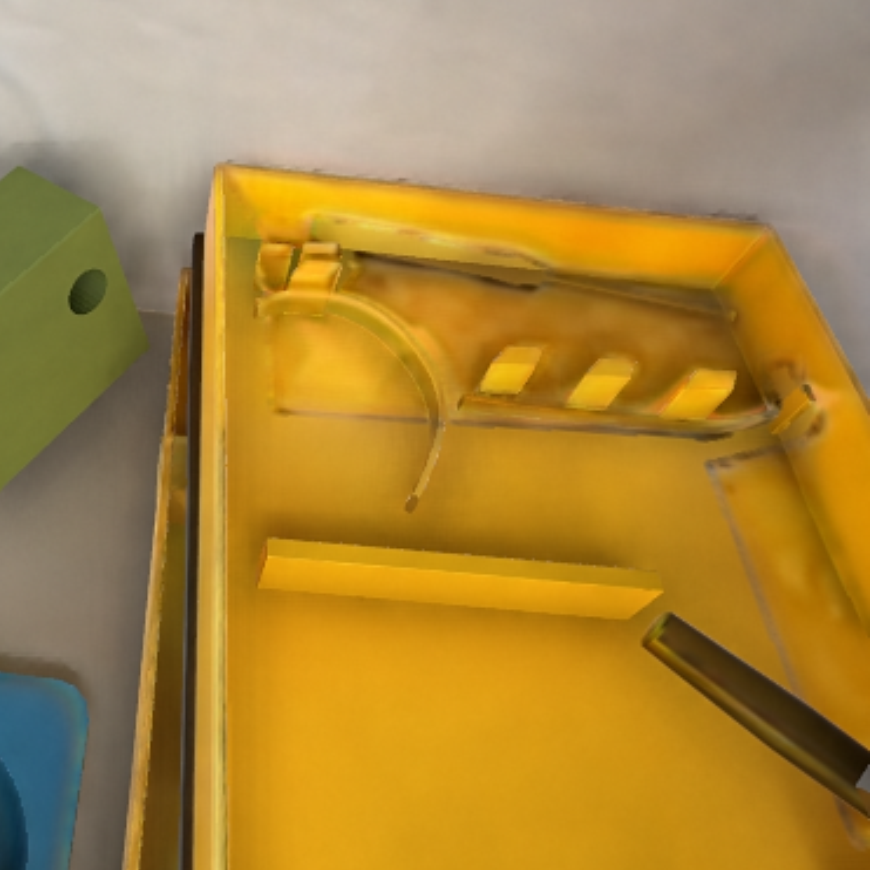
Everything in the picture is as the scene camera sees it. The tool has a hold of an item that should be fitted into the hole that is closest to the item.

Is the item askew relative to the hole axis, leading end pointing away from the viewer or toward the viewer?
toward

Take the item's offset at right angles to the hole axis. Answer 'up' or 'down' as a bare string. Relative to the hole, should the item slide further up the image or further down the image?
down

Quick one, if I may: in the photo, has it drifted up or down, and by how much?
Up, 1.1 mm

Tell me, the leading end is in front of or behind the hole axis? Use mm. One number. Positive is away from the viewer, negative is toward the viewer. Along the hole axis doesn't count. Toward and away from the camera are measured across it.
-5.6

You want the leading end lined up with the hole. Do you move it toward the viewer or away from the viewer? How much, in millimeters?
away, 5.6 mm

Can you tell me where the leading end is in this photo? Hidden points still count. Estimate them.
[652, 626]

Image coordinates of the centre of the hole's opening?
[88, 292]

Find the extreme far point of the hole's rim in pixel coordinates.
[101, 300]

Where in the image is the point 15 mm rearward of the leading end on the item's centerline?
[806, 738]

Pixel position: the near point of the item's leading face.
[656, 629]

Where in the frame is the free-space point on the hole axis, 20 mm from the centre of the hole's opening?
[173, 344]

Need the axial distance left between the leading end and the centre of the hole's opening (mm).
90.5 mm

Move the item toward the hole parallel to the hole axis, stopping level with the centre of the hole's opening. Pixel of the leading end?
[72, 274]

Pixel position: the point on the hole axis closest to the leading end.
[648, 637]
